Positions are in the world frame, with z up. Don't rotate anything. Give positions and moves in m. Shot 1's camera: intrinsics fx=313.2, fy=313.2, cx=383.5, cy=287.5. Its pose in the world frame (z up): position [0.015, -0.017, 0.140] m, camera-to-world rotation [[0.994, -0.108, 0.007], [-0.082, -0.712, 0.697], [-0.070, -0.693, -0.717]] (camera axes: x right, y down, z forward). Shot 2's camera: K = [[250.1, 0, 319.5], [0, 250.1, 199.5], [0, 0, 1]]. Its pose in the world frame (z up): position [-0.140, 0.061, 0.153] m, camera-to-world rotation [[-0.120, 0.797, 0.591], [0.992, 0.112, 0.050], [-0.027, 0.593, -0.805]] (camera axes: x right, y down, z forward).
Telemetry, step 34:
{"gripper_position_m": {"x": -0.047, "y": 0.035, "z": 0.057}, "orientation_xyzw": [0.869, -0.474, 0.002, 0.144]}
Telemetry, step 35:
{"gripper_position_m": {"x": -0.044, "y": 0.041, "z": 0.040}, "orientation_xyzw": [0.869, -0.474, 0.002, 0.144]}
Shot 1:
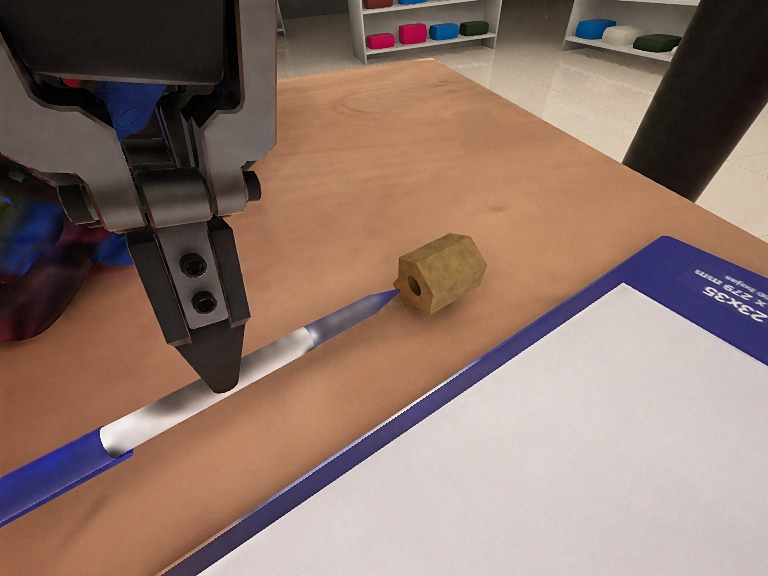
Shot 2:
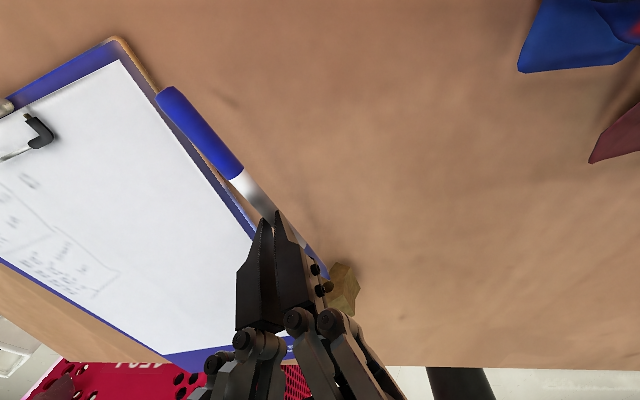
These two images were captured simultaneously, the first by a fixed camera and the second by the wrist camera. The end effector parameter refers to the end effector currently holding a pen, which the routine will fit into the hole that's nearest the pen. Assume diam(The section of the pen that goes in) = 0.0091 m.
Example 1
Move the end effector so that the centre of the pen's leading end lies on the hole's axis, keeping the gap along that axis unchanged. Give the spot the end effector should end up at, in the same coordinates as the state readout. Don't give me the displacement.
{"x": -0.042, "y": 0.038, "z": 0.042}

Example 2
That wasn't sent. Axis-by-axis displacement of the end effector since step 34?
{"x": 0.003, "y": 0.006, "z": -0.017}
